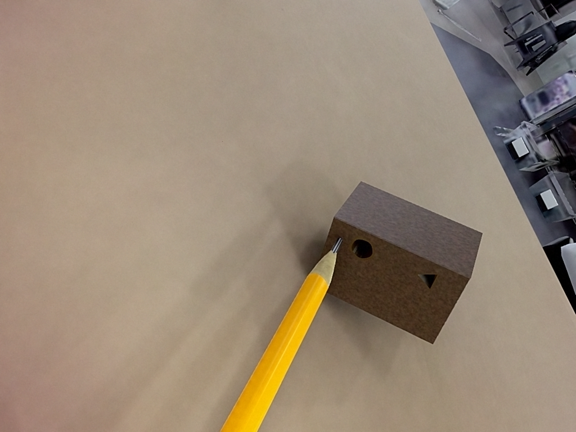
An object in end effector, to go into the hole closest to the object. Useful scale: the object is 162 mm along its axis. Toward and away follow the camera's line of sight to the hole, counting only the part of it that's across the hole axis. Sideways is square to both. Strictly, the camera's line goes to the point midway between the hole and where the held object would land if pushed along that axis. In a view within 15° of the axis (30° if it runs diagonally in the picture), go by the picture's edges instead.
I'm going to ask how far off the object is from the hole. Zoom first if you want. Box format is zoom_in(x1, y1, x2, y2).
zoom_in(270, 190, 390, 310)
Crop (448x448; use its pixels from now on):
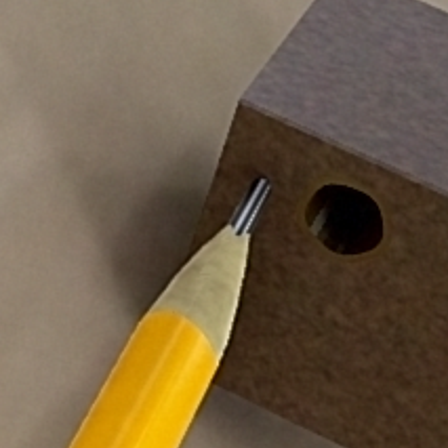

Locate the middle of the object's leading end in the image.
(264, 181)

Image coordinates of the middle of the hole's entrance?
(344, 220)

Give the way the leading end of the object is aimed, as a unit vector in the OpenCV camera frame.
[0.36, -0.49, 0.80]

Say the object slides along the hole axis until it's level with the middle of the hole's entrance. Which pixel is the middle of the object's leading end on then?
(266, 178)

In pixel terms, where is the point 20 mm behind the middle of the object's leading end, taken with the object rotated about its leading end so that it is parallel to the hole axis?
(182, 300)

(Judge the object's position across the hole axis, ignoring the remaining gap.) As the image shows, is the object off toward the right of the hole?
No

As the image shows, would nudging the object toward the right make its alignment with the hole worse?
No

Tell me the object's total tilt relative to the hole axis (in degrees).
4°
